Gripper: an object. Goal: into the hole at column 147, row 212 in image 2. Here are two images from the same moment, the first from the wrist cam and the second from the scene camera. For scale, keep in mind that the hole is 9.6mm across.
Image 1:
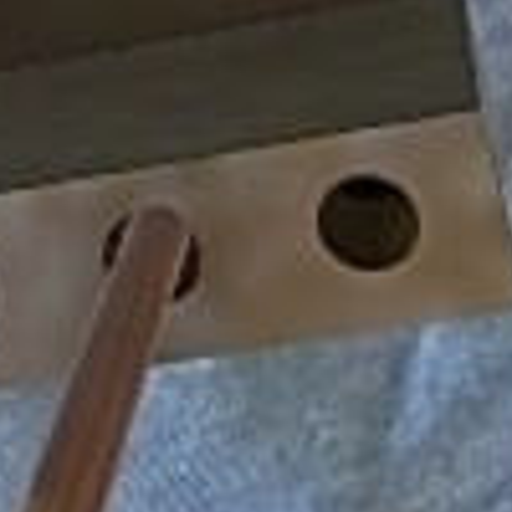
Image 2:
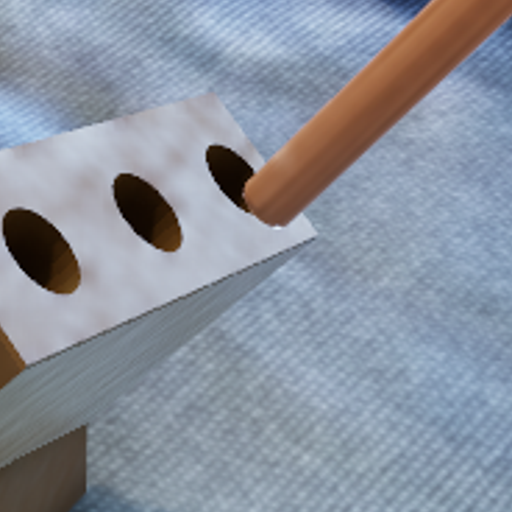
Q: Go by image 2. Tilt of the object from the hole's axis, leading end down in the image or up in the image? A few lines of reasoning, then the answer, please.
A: Leading end at (258, 212)
20 mm back along its center line: (405, 71)
If it were straight, that would be at (408, 88)
The difference has a component of 14.4 px up in the image
At about 10.88 px/mm, that's 14.4 / 10.88 = 1.3 mm
Its rear end leans asin(1.3 / 20) = 4° that way, so its leading end points down in the image
Answer: Down
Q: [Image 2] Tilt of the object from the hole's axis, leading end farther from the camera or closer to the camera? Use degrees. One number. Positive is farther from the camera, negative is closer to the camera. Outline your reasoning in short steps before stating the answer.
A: If it were straight, the object would be seen about 64° from end-on
It's seen about 72° from end-on
Its rear end leans 72 - 64 = 8° farther from the camera, so its leading end points closer to the camera
Answer: -8
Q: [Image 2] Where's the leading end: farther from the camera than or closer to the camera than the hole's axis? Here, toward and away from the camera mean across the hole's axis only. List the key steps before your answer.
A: Image 2: leading end at (258, 212), hole at (147, 212)
Image 1: leading end at (161, 226), hole at (151, 259)
Let g be the gap along the axis, d the offset away from image 2's camera, and s the offset downward in image 2
s ≈ 6.9 mm
In image 2 it looks 8.2 mm out along the axis: 0.88 g + 0.47 d - 0.01 s = 8.2
In image 1 it looks 0.3 mm across the axis (right is positive): -0.85 d - 0.53 s = 0.3
Solving: g = 11.9 mm, d = -4.7 mm
Answer: Closer
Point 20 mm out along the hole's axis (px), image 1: (137, 344)
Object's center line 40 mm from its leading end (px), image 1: (79, 462)
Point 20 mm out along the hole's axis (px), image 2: (286, 94)
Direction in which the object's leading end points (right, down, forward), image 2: [-0.66, 0.69, 0.30]
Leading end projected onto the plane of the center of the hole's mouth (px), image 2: (175, 281)
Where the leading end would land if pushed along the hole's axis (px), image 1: (168, 180)
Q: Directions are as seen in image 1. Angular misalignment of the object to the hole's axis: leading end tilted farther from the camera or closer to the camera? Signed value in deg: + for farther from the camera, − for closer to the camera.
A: -7
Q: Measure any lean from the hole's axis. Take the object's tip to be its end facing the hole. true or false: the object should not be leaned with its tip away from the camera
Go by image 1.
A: false
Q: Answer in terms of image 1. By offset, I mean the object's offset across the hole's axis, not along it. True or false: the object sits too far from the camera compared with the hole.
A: False
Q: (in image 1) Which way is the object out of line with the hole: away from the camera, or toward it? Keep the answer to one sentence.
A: It is out of line toward the camera.
